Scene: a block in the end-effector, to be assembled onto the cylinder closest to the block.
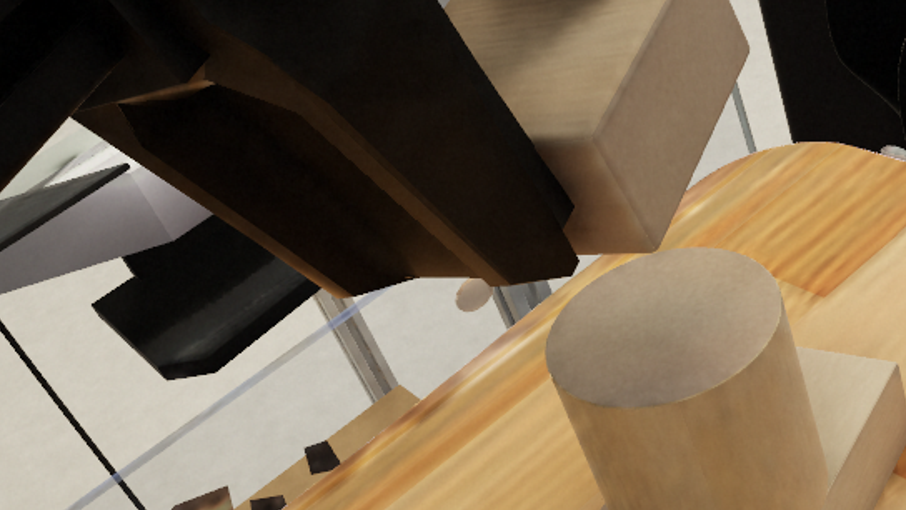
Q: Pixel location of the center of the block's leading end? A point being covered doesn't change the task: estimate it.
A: (580, 157)
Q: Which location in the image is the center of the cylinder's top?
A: (660, 321)
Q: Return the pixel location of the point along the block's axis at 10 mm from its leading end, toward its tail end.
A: (537, 82)
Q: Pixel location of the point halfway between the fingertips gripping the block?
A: (555, 120)
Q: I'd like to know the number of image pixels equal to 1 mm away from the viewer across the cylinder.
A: 5.1
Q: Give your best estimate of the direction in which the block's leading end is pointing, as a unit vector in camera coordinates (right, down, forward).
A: [0.42, 0.66, 0.62]
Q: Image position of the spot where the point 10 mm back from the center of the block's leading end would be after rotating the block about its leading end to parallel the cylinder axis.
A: (550, 73)
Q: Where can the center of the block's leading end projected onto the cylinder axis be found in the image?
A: (594, 133)
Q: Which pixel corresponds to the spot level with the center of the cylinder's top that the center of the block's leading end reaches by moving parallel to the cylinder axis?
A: (649, 347)
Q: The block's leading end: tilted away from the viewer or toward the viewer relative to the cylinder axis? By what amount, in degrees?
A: away, 4.1 degrees
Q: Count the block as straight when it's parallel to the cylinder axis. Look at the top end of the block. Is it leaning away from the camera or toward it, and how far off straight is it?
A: Toward the camera, 4.1 degrees
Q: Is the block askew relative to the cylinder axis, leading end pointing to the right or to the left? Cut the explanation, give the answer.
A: right
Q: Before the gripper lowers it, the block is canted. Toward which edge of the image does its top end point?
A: Left
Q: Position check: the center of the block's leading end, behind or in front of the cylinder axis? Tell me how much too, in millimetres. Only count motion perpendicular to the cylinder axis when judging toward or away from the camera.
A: in front, 4 mm
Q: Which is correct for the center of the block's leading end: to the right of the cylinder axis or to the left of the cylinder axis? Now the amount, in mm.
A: left, 2 mm
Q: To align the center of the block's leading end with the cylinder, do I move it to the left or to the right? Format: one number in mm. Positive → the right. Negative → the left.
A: 2
